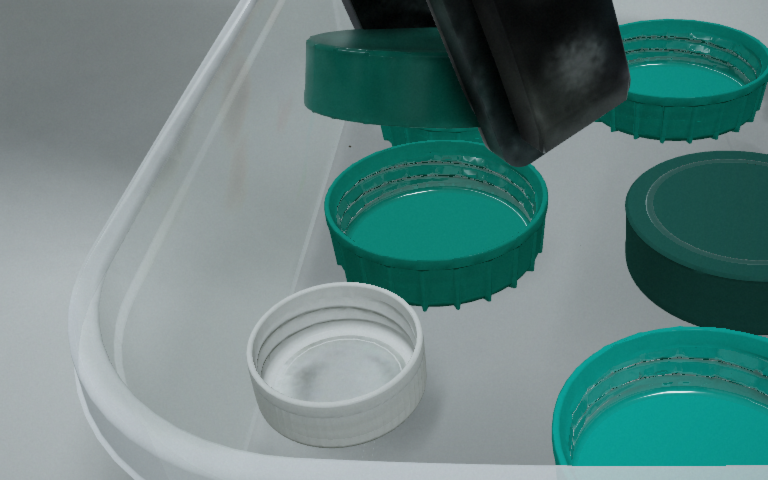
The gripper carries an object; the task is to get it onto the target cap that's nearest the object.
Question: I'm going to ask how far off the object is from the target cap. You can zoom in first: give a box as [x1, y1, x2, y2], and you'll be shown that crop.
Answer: [170, 0, 610, 440]
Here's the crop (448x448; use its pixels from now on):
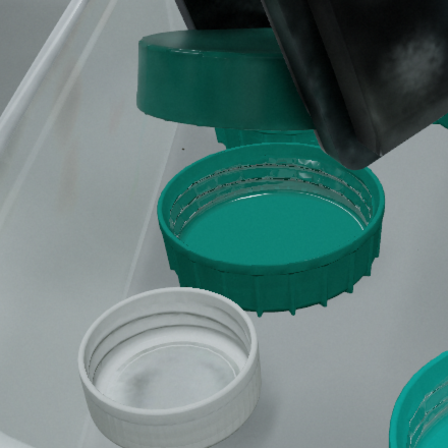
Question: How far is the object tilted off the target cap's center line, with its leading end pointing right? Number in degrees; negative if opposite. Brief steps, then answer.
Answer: Leading end at (267, 105)
10 mm back along its center line: (269, 41)
If it were straight, that would be at (264, 47)
The difference has a component of 6.2 px right
At about 6.5 px/mm, that's 6.2 / 6.5 = 1.0 mm
Its rear end leans asin(1.0 / 10) = 6° that way, so its leading end points left
=> -6
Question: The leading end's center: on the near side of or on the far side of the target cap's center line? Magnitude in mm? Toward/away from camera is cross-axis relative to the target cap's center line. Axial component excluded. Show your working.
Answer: Leading end at (267, 105), target cap at (269, 196)
Gap along the axis ≈ 22.3 mm
Pushed straight on, it lands at (275, 220)
Its miss has a component of 24.3 px to the near side
Scale that way ≈ 3.15 px/mm
Offset = 24.3 / 3.15 = 7.7 mm
=> near side, 7.7 mm
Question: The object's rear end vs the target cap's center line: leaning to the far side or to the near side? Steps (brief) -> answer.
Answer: If it were straight, the object would be seen about 62° from end-on
It's seen about 80° from end-on
Its rear end leans 80 - 62 = 18° to the far side, so its leading end points to the near side
=> far side
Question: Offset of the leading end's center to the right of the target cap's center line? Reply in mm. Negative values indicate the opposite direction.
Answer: 0.8
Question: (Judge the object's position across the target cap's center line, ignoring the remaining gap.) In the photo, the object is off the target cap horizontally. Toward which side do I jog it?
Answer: The left side
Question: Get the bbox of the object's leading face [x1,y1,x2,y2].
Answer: [136, 86, 400, 131]
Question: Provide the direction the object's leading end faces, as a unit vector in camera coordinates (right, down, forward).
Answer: [-0.01, 0.95, 0.31]
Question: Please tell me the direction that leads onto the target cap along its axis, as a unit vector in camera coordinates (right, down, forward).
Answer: [0.09, 0.81, 0.58]
